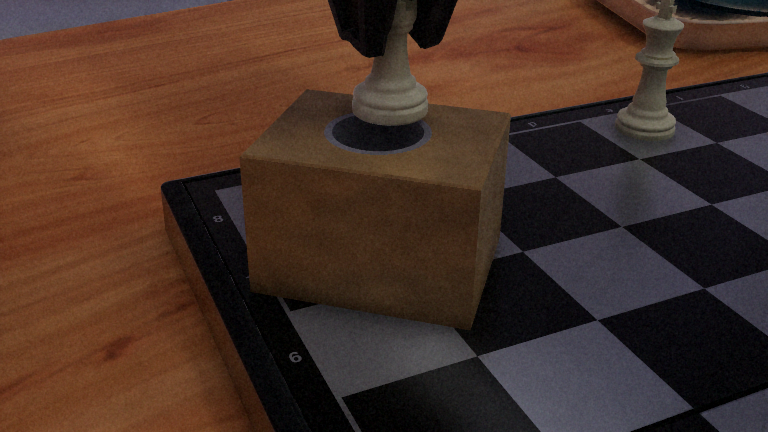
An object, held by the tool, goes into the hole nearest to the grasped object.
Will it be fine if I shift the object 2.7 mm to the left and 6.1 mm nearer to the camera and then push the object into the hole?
Yes. It's already straight, so go ahead.

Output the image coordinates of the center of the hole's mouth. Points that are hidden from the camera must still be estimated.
(378, 131)

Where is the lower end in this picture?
(389, 111)

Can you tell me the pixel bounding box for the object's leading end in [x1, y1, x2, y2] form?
[352, 97, 427, 126]

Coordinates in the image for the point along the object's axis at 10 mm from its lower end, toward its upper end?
(390, 70)

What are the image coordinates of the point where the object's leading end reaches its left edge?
(352, 110)

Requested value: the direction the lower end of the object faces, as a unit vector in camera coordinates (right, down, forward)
[-0.02, 0.87, 0.49]

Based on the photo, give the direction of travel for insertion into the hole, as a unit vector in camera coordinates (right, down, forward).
[-0.01, 0.87, 0.50]

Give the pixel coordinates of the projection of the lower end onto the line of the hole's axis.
(378, 121)

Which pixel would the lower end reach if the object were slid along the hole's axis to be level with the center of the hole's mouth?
(389, 120)

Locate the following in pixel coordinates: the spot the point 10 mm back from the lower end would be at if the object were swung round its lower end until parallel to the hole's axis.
(390, 71)
